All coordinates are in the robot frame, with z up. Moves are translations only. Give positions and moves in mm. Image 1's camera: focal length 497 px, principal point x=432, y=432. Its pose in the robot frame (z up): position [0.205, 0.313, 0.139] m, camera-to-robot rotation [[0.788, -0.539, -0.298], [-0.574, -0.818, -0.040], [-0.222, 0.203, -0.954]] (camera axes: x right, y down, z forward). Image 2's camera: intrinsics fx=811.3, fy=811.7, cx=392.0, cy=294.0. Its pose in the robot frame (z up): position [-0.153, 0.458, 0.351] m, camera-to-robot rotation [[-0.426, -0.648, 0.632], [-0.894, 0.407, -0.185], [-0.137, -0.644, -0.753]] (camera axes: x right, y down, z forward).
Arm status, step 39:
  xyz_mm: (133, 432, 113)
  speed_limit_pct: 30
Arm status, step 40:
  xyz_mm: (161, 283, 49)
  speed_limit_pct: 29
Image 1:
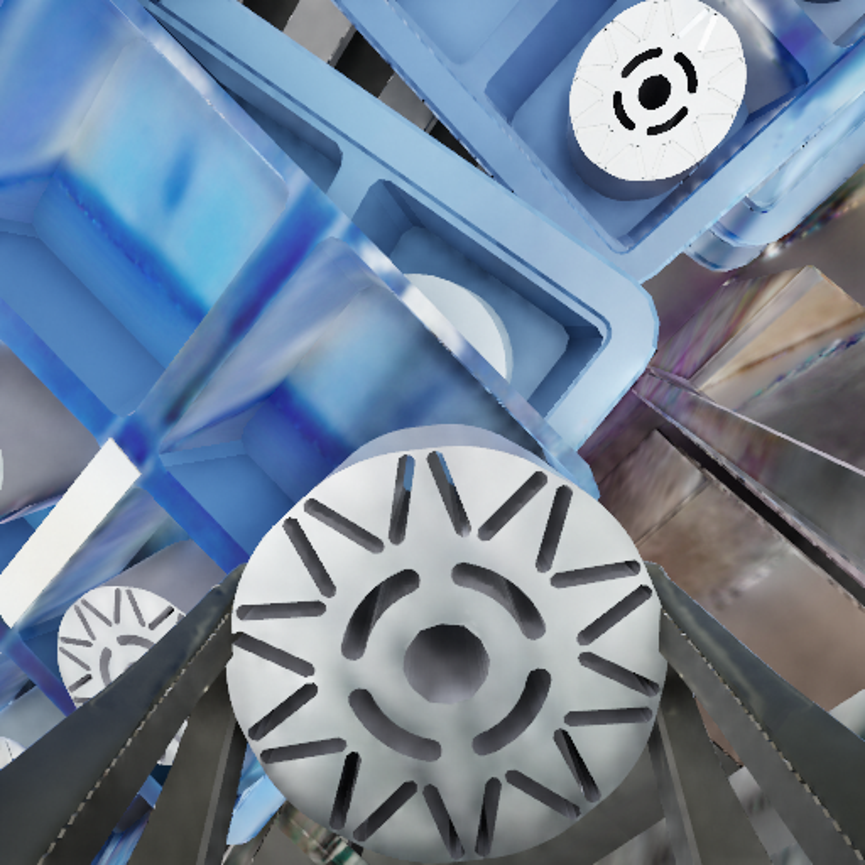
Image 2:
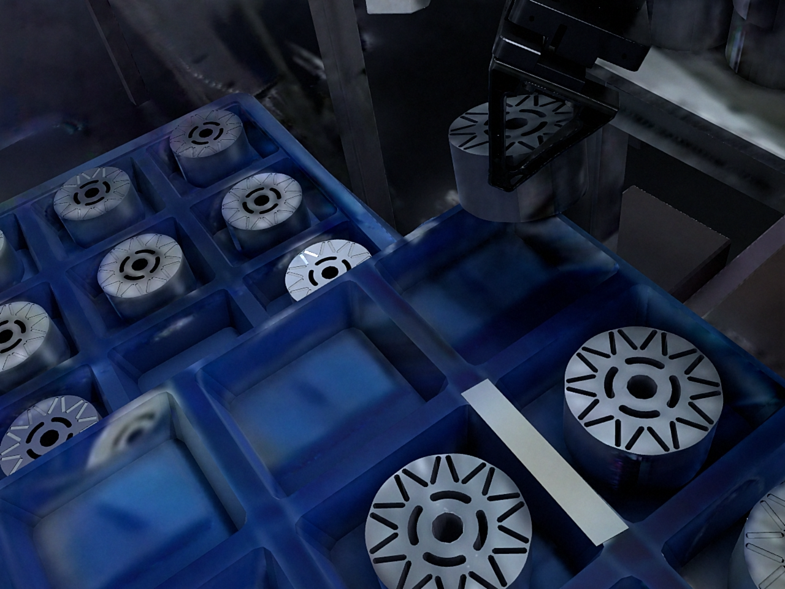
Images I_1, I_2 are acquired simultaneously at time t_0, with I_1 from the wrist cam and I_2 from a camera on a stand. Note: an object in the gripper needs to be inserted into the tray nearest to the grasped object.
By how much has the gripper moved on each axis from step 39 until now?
(28, -149, -64)
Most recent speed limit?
29%
